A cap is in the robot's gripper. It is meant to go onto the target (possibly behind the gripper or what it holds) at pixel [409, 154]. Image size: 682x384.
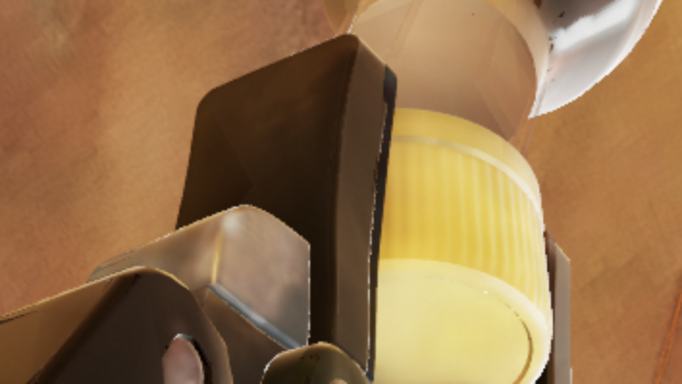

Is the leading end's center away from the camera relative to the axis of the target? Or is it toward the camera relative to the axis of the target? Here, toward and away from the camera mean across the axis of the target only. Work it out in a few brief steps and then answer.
Leading end at x=391, y=211, target at x=409, y=154
Gap along the axis ≈ 8.3 mm
Pushed straight on, it lands at x=406, y=170
Its miss has a component of 16.3 px away from the camera
Scale that way ≈ 6.89 px/mm
Offset = 16.3 / 6.89 = 2.4 mm
=> away
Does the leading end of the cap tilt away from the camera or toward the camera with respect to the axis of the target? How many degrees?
9° toward
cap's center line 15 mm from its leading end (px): x=393, y=319
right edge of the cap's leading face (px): x=533, y=232
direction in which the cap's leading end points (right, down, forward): [-0.03, -0.73, 0.68]
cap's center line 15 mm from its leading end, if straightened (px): x=360, y=295
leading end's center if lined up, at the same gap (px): x=395, y=194
